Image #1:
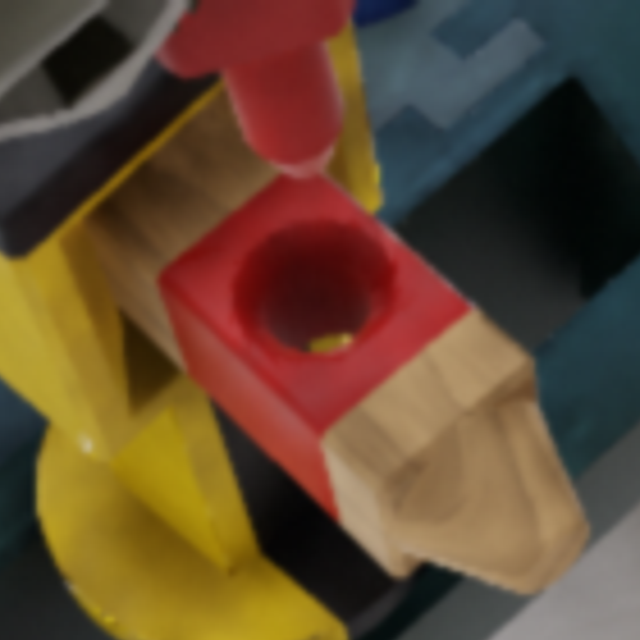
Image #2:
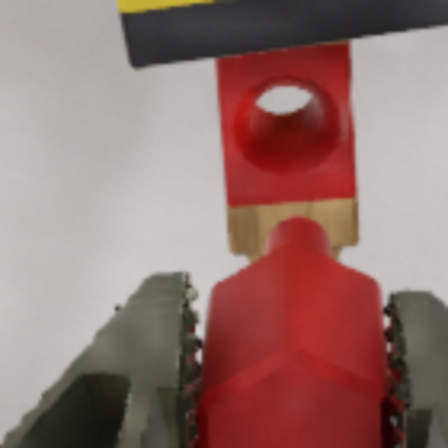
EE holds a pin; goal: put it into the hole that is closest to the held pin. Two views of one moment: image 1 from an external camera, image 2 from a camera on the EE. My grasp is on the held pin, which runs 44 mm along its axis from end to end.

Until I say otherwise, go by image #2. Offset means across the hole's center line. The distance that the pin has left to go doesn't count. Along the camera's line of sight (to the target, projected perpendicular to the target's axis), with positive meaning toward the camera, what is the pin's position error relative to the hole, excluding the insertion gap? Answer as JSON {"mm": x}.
{"mm": -3.1}
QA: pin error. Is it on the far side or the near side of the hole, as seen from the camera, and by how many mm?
Far side, 3.1 mm
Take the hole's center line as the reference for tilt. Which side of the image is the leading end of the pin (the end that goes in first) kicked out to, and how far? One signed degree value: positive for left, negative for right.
-3°
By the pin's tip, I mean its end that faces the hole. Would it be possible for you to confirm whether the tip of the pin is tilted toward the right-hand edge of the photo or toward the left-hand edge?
It is tilted toward the right-hand edge.
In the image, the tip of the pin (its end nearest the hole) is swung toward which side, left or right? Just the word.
right
